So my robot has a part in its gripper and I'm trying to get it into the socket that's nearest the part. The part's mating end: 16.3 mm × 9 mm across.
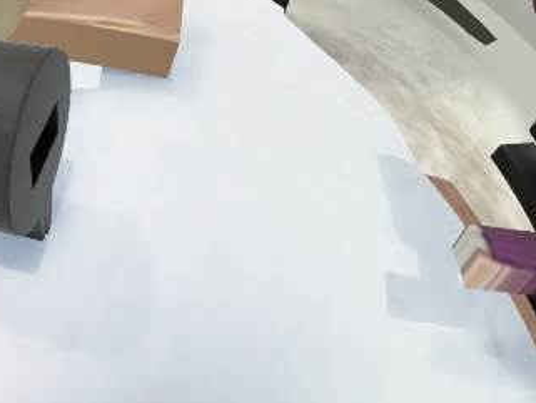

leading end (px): (466, 255)
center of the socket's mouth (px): (45, 143)
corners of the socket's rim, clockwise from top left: (57, 99), (57, 133), (32, 190), (29, 157)
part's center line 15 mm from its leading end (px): (501, 259)
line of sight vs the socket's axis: 76 degrees

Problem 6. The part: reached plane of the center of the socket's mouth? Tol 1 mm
no
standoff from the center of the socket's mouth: 106.9 mm
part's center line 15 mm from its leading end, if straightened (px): (494, 266)

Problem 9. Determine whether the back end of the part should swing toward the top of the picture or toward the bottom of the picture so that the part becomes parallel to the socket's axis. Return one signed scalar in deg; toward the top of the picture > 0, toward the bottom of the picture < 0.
-9

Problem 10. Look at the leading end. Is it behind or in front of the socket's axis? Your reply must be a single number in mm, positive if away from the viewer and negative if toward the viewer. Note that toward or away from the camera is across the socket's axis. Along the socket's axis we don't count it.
-2.5

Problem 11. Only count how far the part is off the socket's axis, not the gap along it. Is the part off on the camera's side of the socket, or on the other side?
the camera's side

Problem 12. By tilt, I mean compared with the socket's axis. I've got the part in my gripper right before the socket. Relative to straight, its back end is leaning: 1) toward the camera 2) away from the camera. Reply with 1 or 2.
1

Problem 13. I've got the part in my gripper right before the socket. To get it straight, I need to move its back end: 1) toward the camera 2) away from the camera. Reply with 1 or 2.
2

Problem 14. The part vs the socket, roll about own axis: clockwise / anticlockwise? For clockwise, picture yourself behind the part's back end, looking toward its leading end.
clockwise
